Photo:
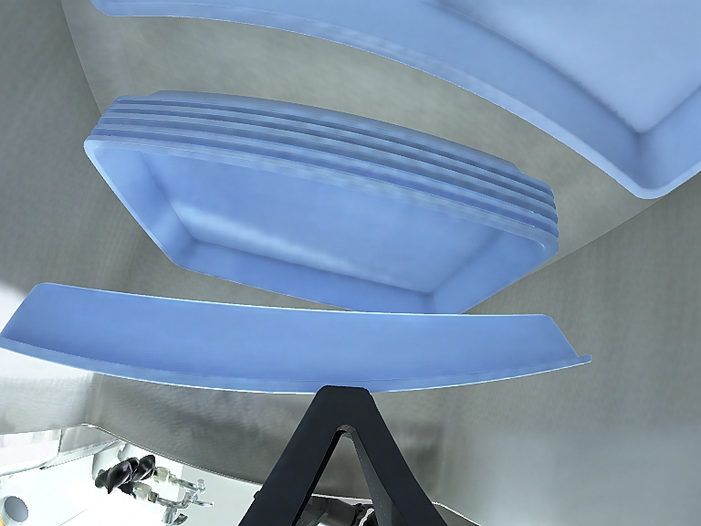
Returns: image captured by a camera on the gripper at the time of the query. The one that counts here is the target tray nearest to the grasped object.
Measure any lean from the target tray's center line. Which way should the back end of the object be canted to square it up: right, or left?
It should be canted left.

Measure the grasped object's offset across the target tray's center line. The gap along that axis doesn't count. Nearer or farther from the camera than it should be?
nearer

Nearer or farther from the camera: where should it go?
farther

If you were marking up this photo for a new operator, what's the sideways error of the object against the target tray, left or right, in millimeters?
Right, 12.8 mm
